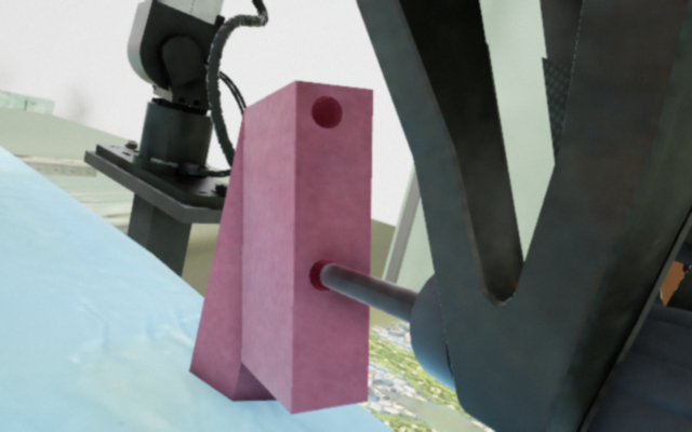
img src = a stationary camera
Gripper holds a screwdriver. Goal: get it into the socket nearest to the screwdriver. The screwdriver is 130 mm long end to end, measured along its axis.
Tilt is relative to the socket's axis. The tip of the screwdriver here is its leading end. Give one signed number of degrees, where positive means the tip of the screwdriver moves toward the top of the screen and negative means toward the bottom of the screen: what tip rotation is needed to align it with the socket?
-1.7
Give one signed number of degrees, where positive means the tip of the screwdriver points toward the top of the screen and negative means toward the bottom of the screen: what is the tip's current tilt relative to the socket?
1.7
